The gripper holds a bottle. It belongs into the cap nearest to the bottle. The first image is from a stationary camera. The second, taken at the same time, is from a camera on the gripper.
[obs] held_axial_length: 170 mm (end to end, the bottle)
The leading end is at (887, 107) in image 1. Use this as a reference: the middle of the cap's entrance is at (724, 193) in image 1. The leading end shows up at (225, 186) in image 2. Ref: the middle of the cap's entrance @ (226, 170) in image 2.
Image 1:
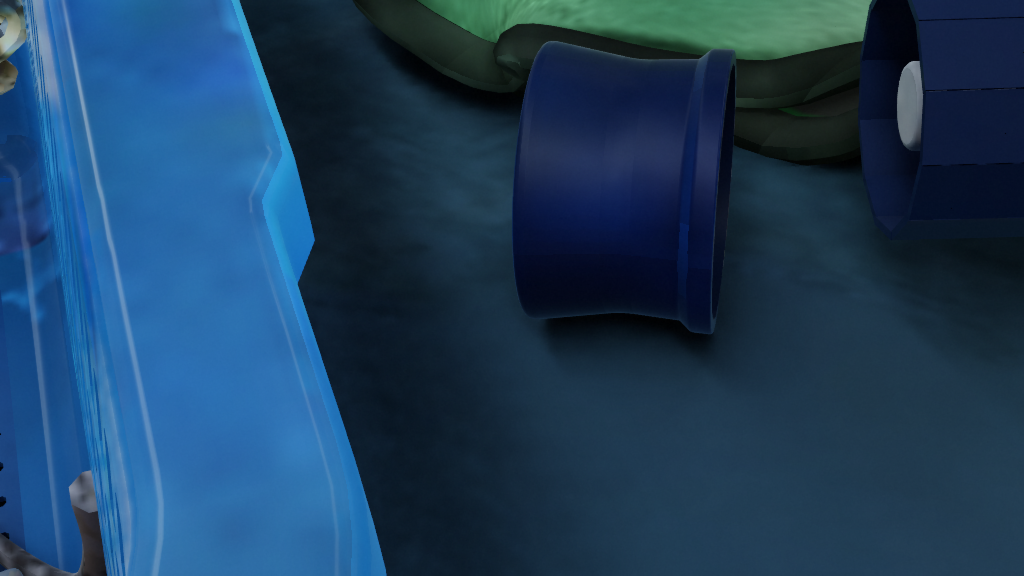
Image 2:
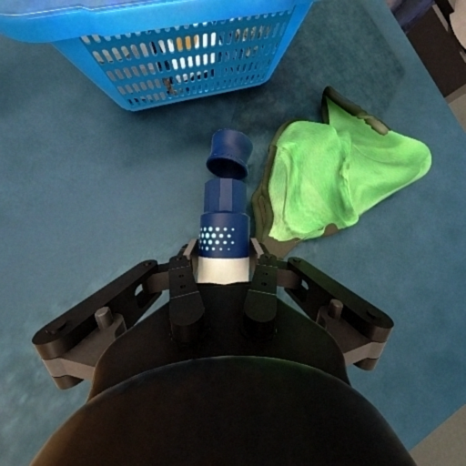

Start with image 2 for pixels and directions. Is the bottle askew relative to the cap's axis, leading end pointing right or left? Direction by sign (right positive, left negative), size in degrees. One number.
-11.3
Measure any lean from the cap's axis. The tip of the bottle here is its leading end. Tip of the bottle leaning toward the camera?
Yes
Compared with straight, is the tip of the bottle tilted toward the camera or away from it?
The tip is tilted 2.3° toward the camera.
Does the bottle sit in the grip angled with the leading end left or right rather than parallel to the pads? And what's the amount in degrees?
right, 1.9°
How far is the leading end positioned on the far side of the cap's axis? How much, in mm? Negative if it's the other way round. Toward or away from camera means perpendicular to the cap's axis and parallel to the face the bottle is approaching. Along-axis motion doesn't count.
-17.7
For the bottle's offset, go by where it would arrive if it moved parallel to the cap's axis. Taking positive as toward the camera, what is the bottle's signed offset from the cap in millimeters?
+17.7 mm
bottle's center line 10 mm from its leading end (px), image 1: (951, 105)
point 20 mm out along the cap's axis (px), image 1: (845, 201)
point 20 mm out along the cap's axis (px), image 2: (223, 187)
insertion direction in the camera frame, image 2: [0.21, -0.97, 0.10]
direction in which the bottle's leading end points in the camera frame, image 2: [0.02, -1.00, 0.04]
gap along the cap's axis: 24.8 mm
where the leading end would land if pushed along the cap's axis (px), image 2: (230, 162)
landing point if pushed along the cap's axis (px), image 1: (728, 98)
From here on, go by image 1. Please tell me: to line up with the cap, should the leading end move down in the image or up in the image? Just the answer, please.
down
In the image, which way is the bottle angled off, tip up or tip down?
Tip down
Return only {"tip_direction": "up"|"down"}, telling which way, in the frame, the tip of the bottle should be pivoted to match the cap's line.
{"tip_direction": "up"}
